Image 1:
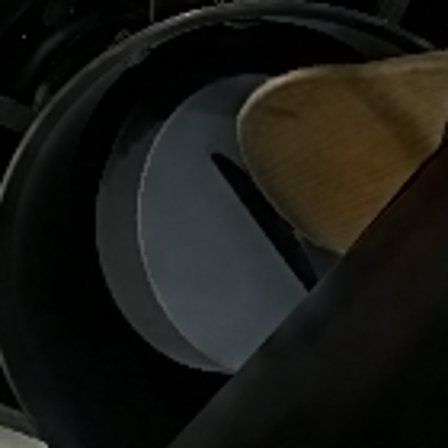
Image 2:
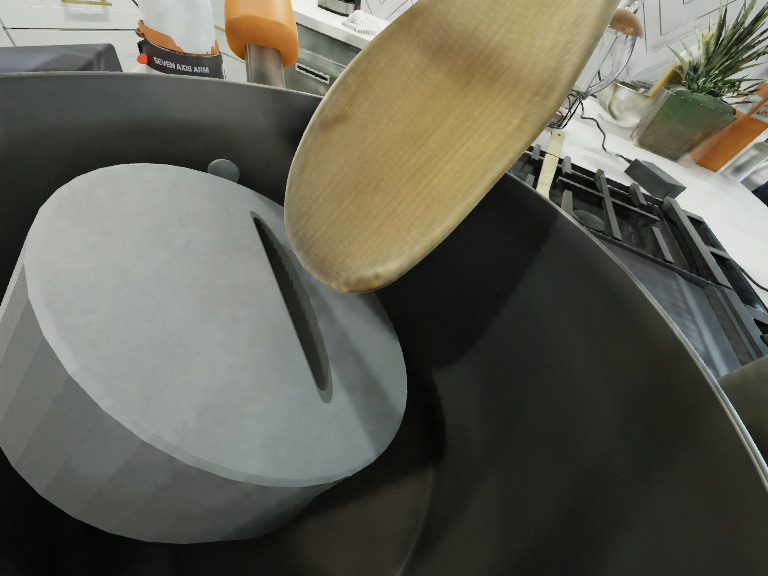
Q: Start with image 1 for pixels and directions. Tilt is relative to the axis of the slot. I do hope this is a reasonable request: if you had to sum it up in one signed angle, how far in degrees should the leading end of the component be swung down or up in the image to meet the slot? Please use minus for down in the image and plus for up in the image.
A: +8°
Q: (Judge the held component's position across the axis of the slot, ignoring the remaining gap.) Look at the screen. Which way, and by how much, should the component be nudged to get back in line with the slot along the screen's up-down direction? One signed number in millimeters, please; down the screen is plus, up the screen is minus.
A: +8 mm
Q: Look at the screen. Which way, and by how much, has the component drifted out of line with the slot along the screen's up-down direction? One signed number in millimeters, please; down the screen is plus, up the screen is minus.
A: -8 mm
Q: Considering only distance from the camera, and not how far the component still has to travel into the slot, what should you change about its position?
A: Move it farther from the camera
